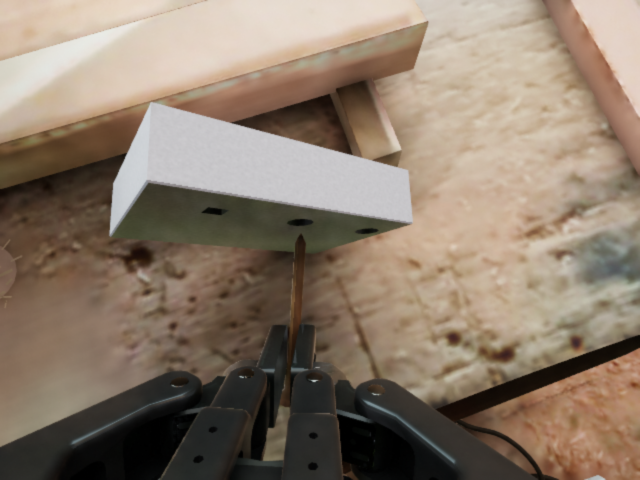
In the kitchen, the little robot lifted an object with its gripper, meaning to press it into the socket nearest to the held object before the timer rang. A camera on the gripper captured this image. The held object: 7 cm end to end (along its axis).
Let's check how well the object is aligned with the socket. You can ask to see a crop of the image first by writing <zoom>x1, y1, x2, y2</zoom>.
<zoom>230, 180, 360, 310</zoom>
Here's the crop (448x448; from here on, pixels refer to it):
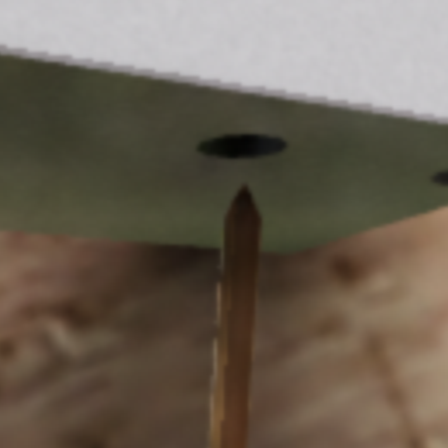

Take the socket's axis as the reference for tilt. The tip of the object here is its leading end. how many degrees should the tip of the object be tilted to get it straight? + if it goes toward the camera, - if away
-16°

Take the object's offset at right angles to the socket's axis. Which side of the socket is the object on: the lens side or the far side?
the far side

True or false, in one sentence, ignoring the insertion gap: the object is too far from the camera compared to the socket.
True, it is too far from the camera.

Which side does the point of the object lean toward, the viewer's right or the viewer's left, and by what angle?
The viewer's right, 5°

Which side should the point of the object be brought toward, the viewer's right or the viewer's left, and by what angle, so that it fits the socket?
The viewer's left, 5°

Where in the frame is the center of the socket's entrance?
[242, 146]

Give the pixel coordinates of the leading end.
[244, 181]

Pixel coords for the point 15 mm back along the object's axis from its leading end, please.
[236, 308]

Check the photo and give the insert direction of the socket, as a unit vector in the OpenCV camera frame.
[-0.04, -0.98, 0.21]

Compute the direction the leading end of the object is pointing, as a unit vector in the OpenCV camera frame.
[0.07, -1.00, -0.06]

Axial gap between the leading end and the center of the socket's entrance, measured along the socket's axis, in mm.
3 mm

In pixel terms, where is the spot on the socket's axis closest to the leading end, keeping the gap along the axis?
[242, 169]

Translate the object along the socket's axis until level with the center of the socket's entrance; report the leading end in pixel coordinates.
[244, 159]

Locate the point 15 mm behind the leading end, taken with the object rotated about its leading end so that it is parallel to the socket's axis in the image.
[248, 308]
